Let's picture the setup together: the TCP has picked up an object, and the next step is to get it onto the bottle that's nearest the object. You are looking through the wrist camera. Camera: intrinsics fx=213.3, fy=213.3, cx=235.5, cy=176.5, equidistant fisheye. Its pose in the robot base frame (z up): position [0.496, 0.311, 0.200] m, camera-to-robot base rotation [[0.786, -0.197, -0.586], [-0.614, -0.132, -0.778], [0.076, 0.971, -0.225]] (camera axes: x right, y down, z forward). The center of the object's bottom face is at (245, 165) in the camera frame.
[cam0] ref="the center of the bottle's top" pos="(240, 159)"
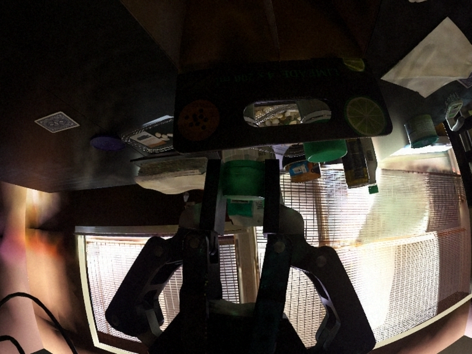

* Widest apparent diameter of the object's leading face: 45 px
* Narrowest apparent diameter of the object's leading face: 12 px
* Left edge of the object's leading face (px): (223, 165)
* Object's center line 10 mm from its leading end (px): (244, 183)
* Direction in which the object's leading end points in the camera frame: [0.05, -0.98, 0.21]
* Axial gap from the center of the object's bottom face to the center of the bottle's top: 3.5 mm
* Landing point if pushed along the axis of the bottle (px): (245, 160)
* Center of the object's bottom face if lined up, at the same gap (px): (240, 165)
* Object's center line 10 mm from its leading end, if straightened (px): (247, 183)
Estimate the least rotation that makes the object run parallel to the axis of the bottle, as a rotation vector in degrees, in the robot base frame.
[4, 7, 0]
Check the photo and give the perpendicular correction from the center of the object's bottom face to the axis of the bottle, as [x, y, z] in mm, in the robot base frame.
[-1.3, 3.1, 0.0]
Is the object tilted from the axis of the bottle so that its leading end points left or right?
Right
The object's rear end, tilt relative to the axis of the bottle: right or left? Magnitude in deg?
7 degrees left
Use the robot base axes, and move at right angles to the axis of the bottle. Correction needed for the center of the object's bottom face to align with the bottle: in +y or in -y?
+y
